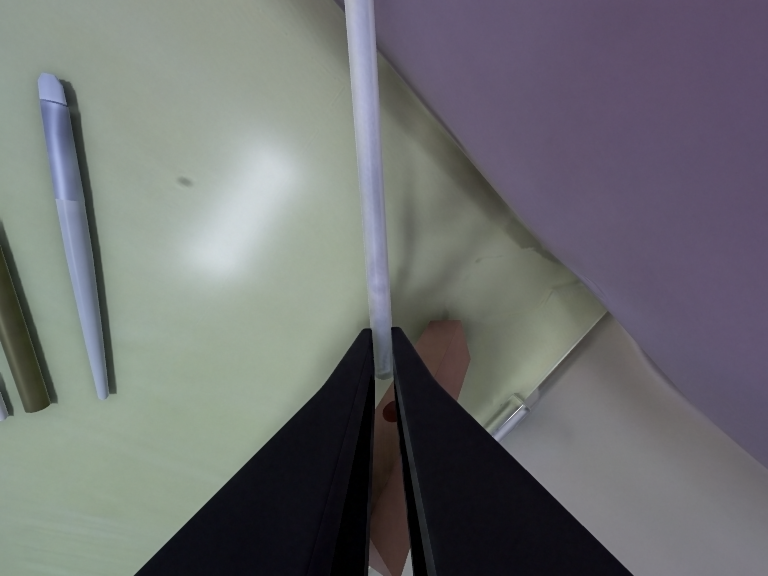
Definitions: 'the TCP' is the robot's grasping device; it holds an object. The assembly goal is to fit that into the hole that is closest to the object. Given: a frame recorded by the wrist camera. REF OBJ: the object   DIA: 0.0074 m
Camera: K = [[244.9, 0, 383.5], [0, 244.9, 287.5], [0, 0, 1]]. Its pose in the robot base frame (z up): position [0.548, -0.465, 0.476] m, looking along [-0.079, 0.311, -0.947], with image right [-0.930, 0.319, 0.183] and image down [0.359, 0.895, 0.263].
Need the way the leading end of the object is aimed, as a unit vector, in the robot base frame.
[0.27, 0.96, 0.03]

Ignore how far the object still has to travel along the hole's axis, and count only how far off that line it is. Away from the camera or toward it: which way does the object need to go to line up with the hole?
away

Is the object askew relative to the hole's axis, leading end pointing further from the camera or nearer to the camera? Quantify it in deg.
Nearer, 1°

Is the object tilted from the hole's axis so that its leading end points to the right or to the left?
Left

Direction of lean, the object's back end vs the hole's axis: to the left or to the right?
Right

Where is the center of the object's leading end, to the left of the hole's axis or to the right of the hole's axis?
Right

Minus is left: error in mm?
1 mm

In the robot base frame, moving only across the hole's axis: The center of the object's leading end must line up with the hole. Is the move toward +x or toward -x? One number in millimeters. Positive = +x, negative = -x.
1

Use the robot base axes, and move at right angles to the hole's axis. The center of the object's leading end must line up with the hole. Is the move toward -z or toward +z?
-z
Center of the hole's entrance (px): [395, 410]
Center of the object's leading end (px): [384, 376]
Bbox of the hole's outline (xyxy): [382, 399, 408, 422]
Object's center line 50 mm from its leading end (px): [375, 236]
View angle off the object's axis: 56°
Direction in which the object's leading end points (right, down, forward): [0.06, 0.97, 0.25]

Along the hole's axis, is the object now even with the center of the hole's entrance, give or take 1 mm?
No
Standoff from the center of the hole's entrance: 20 mm
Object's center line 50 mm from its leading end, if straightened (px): [331, 246]
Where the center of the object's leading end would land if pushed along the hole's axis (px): [400, 416]
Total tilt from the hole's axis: 16°
